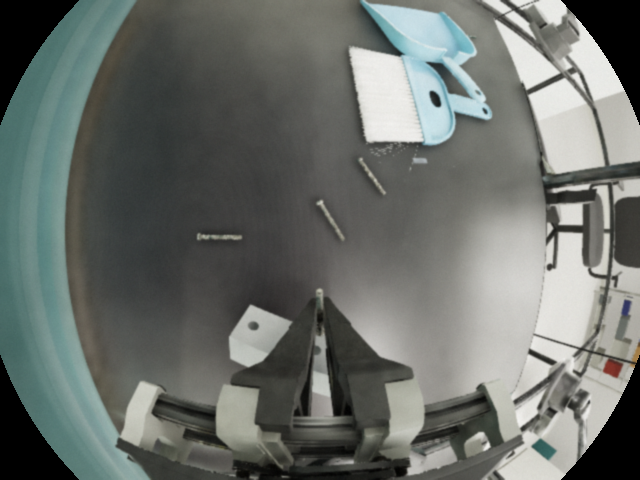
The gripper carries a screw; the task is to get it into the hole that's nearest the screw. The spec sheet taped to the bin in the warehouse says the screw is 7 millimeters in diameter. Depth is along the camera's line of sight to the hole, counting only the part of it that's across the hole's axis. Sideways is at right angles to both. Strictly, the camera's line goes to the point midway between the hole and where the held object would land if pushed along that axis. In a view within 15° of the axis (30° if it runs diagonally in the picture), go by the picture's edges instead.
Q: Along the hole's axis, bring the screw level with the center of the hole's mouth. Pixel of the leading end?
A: (314, 345)

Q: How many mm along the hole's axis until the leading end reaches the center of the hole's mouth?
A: 15.3 mm

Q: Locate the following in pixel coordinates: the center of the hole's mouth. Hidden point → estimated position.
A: (315, 350)

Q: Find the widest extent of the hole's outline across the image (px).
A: 12 px

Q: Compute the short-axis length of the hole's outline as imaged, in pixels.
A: 9 px

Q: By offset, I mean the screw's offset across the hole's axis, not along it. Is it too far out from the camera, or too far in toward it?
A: Too far out from the camera, 3.9 mm.

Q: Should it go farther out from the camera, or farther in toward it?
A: Farther in toward the camera, 3.9 mm.

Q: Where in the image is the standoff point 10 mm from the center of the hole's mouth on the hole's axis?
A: (319, 342)

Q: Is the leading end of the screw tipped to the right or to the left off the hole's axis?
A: right

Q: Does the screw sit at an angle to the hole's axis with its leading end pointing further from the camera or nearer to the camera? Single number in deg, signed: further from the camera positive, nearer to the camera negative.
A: 7

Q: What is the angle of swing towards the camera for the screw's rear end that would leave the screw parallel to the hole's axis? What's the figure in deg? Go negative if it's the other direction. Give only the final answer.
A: -7
